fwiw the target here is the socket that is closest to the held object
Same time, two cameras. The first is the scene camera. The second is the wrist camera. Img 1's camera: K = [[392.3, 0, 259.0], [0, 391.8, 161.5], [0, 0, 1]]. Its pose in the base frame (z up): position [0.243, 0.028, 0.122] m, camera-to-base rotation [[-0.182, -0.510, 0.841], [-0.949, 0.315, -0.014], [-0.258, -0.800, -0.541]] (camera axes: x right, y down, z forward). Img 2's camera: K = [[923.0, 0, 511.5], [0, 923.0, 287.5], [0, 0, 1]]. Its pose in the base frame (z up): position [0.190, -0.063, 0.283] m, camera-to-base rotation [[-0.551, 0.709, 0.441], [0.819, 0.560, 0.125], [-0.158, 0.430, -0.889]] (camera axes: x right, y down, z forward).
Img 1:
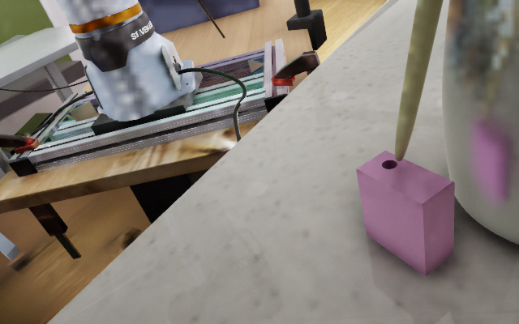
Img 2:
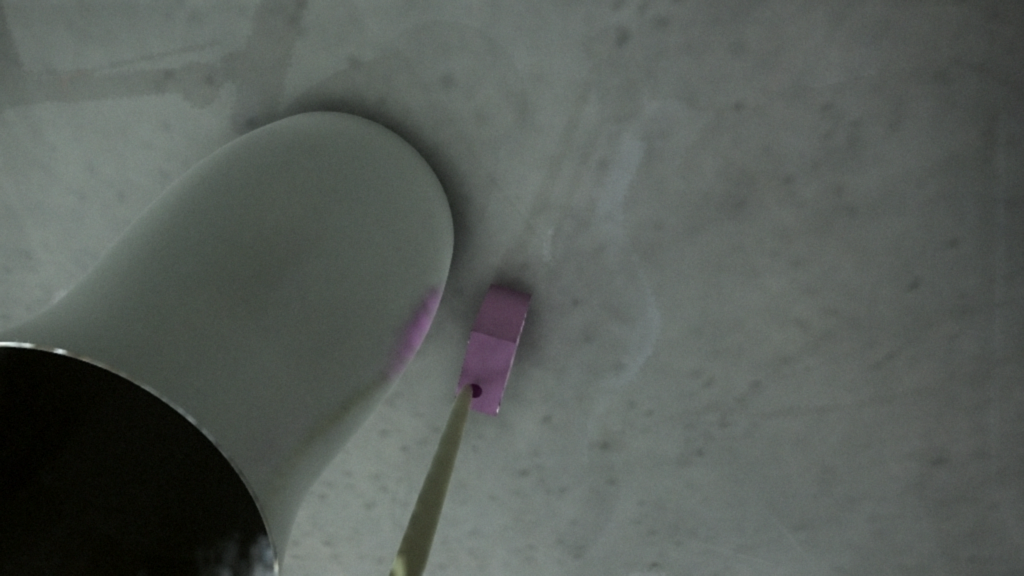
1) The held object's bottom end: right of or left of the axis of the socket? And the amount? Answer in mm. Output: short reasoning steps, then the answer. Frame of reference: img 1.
Leading end at (398, 159), socket at (389, 164)
Gap along the axis ≈ 1.9 mm
Pushed straight in, it lands at (398, 164)
Its miss has a component of 9.3 px right
Scale that way ≈ 2.98 px/mm
Offset = 9.3 / 2.98 = 3.1 mm
So: Right, 3.1 mm
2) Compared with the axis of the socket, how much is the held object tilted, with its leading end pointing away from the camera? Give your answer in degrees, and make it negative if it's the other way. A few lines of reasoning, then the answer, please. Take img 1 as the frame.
If it were straight, the held object would be seen about 54° from end-on
It's seen about 41° from end-on
Its rear end leans 54 - 41 = 13° toward the camera, so its leading end points away from the camera
So: 13
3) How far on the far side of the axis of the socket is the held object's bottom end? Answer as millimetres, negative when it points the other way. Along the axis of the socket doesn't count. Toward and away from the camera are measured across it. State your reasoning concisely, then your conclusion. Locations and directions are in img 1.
Img 1: leading end at (398, 159), socket at (389, 164)
Img 2: leading end at (468, 386), socket at (474, 390)
Let g be the gap along the axis, d the offset away from img 1's camera, and s the offset to the right in img 1
s ≈ 3.1 mm
In img 1 it looks 1.4 mm out along the axis: 0.8 g + 0.6 d - 0.01 s = 1.4
In img 2 it looks -2.3 mm across the axis (right is positive): -0.63 d - 0.77 s = -2.3
Solving: g = 1.9 mm, d = -0.1 mm
So: -0.1
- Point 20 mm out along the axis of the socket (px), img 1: (384, 116)
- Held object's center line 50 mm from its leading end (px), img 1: (423, 32)
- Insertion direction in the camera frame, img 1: [0.26, 0.80, 0.54]
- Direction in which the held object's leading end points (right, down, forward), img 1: [0.14, 0.64, 0.75]
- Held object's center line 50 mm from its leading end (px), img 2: (450, 439)
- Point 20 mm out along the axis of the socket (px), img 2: (461, 425)
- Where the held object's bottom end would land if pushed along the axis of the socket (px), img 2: (469, 383)
